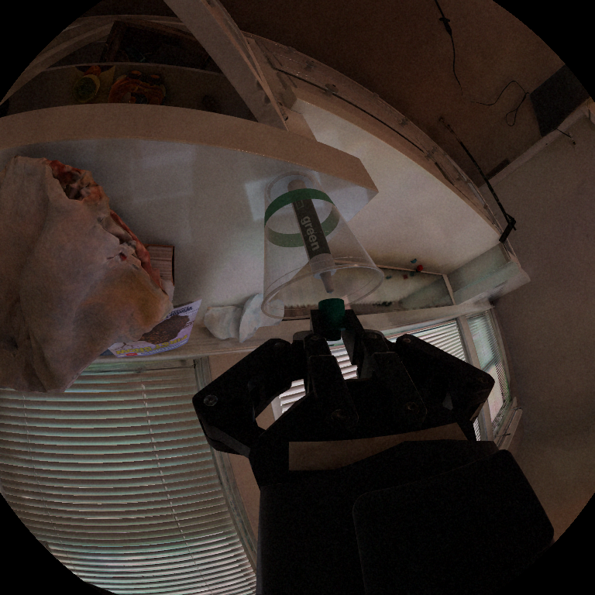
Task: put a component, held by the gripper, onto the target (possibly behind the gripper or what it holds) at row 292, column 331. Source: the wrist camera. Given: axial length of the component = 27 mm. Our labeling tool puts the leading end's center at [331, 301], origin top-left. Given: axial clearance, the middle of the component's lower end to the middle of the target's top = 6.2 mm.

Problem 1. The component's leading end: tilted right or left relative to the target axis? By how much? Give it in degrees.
right, 12 degrees
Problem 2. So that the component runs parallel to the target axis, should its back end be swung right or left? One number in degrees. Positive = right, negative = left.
12
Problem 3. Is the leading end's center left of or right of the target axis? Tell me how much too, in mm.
left, 1.8 mm
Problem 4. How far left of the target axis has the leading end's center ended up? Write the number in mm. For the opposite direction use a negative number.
1.8
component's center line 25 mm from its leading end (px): [332, 337]
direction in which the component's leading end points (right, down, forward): [-0.02, -0.95, 0.31]
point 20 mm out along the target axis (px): [338, 319]
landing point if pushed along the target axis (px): [328, 293]
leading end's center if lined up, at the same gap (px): [333, 300]
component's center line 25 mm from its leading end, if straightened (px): [340, 335]
